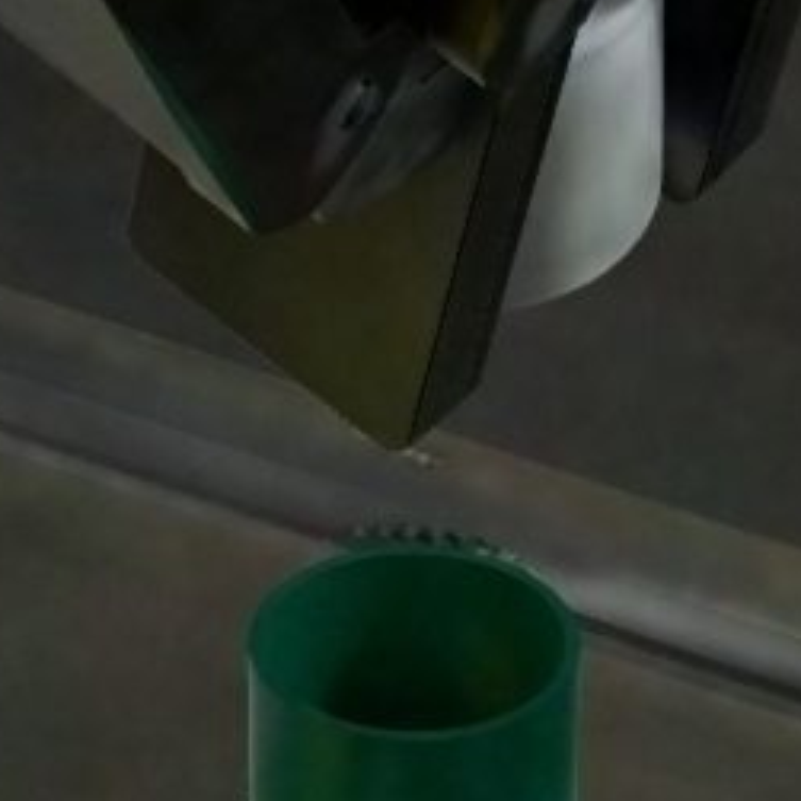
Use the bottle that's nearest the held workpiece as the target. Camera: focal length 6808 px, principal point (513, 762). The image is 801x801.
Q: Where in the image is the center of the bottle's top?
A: (414, 640)

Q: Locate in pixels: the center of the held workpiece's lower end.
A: (464, 175)

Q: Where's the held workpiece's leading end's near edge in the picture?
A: (464, 316)

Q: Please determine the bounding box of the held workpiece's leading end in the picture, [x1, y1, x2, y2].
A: [267, 39, 661, 316]

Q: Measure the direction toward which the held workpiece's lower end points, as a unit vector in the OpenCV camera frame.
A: [0.01, 0.65, 0.76]

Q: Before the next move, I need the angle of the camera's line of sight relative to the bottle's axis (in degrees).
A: 54°

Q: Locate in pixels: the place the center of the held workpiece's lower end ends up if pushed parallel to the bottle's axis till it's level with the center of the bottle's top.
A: (457, 624)

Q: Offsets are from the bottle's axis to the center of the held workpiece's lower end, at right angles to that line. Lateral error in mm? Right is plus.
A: 2.6 mm

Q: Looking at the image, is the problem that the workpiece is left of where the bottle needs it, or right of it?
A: It's right of it.

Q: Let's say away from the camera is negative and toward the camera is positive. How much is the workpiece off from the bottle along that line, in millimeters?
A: -1.7 mm

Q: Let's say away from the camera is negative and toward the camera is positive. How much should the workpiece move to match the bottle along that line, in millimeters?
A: +1.7 mm

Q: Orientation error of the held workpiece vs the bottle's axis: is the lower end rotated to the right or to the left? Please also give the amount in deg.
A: Right, 1°

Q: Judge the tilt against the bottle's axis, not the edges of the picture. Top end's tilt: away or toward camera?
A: toward

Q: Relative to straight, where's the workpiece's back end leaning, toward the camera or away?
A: It's leaning toward the camera.
